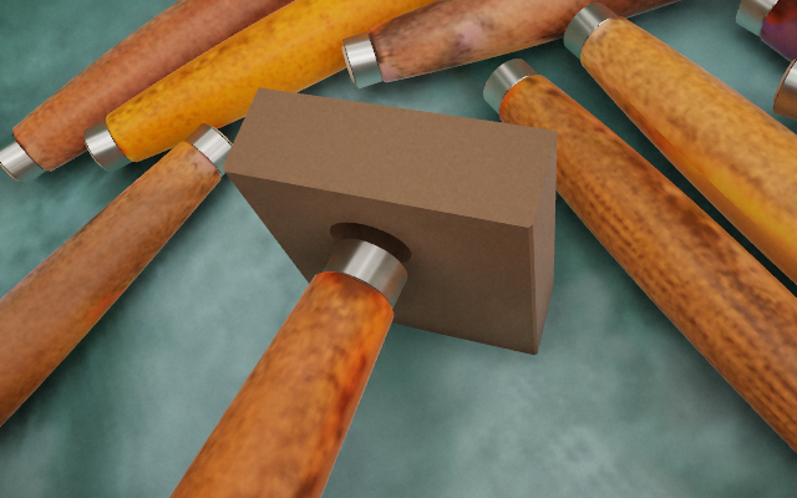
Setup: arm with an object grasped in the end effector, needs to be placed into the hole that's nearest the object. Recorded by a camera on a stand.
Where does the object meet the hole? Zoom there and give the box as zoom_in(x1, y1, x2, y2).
zoom_in(190, 78, 610, 498)
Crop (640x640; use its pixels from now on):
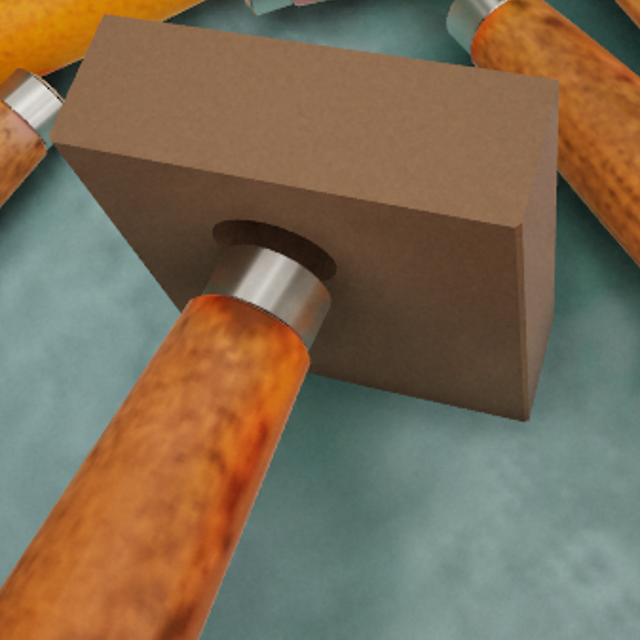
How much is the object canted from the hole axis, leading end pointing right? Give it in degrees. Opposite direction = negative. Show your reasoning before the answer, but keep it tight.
Leading end at (281, 271)
50 mm back along its center line: (116, 585)
If it were straight, that would be at (166, 608)
The difference has a component of 53.6 px left
At about 7.71 px/mm, that's 53.6 / 7.71 = 7.0 mm
Its rear end leans asin(7.0 / 50) = 8° that way, so its leading end points right
Answer: +8
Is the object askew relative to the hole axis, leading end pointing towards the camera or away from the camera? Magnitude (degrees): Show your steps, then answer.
If it were straight, the object would be seen about 70° from end-on
It's seen about 66° from end-on
Its rear end leans 70 - 66 = 4° towards the camera, so its leading end points away from the camera
Answer: Away, 4 degrees
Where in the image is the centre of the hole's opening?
(274, 252)
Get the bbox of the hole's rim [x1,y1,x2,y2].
[212, 219, 336, 281]
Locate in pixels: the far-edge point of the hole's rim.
(267, 273)
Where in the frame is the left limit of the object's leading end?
(229, 245)
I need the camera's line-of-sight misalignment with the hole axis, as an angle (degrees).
69 degrees
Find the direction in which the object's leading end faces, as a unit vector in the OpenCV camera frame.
[0.41, -0.80, 0.43]
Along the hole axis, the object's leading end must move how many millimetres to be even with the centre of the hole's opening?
2.8 mm
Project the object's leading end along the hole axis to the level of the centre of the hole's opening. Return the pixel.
(287, 254)
